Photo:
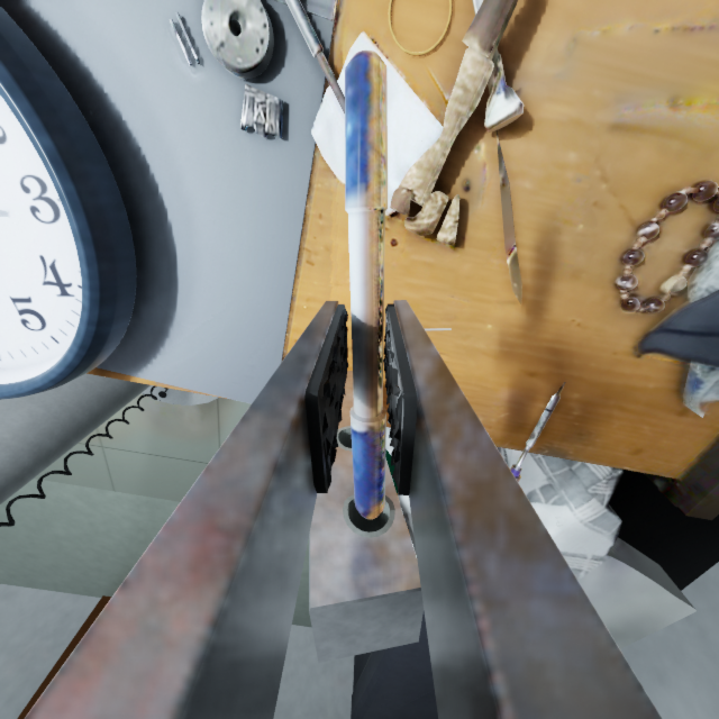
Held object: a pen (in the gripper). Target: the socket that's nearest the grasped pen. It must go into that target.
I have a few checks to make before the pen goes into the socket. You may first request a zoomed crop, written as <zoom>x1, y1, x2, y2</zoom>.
<zoom>280, 440, 460, 620</zoom>
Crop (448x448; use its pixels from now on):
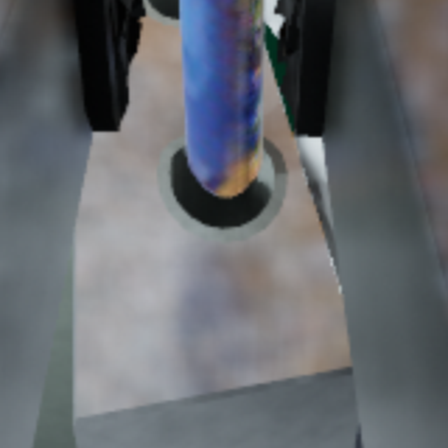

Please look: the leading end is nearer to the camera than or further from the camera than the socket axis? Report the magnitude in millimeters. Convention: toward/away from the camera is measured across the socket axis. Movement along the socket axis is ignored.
3.5 mm nearer

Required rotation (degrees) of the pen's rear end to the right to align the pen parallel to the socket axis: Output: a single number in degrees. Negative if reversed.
0

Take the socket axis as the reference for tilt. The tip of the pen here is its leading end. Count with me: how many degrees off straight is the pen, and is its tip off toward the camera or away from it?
4 degrees, toward the camera.

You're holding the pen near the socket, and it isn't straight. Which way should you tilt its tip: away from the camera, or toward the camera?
away

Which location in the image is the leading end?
(224, 176)

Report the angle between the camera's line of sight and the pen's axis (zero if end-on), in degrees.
41

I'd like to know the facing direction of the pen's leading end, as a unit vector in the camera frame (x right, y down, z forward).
[0.02, 0.92, 0.38]

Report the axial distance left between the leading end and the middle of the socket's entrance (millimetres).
4.6

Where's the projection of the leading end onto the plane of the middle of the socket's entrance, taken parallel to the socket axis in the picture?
(224, 195)

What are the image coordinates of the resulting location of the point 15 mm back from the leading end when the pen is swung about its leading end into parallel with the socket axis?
(224, 110)

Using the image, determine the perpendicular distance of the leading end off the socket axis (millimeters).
3.5

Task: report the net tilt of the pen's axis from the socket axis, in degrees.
4
